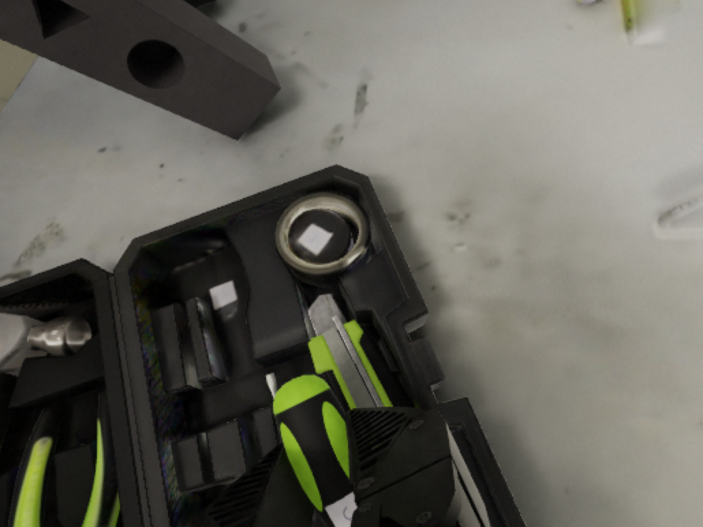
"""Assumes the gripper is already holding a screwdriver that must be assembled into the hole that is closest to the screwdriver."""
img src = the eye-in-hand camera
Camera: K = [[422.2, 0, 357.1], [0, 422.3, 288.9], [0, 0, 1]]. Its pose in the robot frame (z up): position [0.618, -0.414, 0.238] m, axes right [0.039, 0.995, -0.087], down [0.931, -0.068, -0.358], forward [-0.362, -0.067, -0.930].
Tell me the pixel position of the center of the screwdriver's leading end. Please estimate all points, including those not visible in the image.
(293, 379)

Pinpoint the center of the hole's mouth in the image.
(157, 65)

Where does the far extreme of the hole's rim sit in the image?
(165, 88)

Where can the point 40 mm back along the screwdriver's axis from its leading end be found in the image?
(335, 476)

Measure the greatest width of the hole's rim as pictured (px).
59 px

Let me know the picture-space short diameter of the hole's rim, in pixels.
48 px

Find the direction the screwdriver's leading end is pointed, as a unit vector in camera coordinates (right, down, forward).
[-0.43, -0.89, 0.17]

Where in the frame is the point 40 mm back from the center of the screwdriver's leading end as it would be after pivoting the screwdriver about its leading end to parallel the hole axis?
(327, 482)

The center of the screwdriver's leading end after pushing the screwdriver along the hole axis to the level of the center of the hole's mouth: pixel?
(184, 57)

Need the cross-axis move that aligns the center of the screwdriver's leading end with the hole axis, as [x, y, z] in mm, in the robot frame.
[5.3, -15.0, 0.9]

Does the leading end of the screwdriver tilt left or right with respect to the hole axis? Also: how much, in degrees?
Left, 5°

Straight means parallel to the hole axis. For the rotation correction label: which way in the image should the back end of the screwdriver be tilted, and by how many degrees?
Left, 5°

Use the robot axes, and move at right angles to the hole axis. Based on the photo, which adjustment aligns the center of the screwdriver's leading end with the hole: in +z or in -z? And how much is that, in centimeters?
+z, 0.09 cm

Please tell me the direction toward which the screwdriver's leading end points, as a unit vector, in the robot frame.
[-0.90, -0.38, 0.19]

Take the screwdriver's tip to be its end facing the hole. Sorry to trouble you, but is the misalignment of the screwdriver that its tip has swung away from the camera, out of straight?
No

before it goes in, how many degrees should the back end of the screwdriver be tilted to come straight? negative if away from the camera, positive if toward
+10°

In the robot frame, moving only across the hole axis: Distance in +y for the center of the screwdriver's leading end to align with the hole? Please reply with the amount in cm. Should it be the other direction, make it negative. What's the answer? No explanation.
-1.50

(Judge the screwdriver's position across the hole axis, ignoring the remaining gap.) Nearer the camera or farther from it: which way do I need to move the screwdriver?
Farther from it.

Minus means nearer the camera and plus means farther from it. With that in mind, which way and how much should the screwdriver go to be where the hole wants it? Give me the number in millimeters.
+2.5 mm

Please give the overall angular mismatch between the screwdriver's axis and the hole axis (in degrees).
12°
